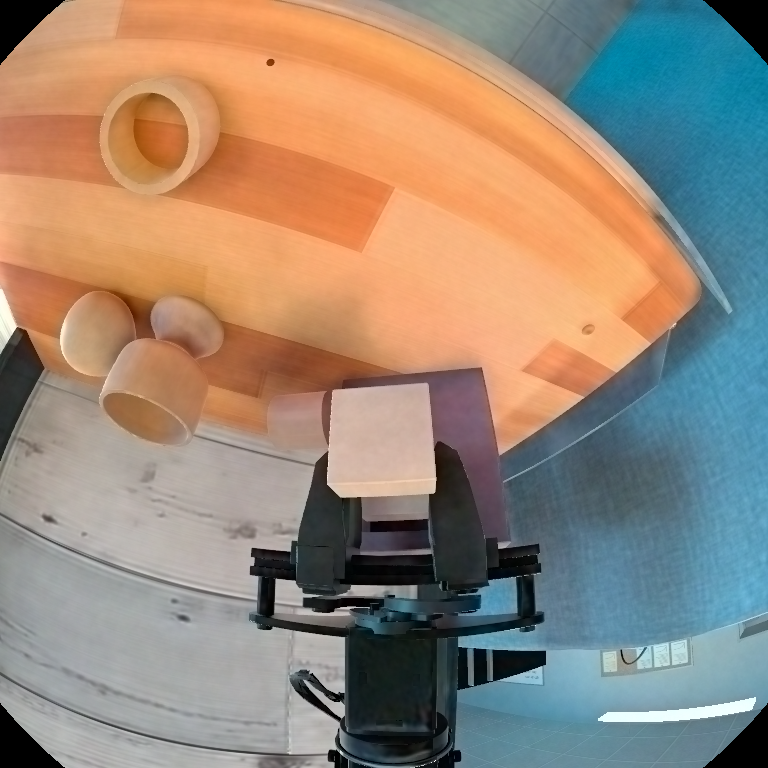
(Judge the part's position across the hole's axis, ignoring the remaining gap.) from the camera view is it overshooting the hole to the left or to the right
to the right
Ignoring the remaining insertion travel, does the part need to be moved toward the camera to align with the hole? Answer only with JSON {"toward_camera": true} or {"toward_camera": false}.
{"toward_camera": true}
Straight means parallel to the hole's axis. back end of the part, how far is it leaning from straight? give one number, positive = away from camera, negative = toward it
-5.9°
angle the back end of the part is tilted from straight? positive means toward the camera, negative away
+5.9°
